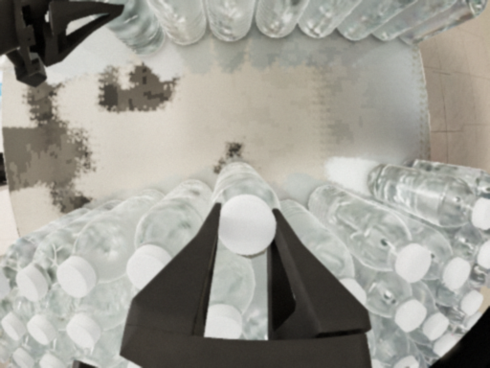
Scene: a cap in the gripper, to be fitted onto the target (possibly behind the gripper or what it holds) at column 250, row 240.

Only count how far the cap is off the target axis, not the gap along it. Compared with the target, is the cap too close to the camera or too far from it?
Too close
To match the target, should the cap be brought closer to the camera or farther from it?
Farther
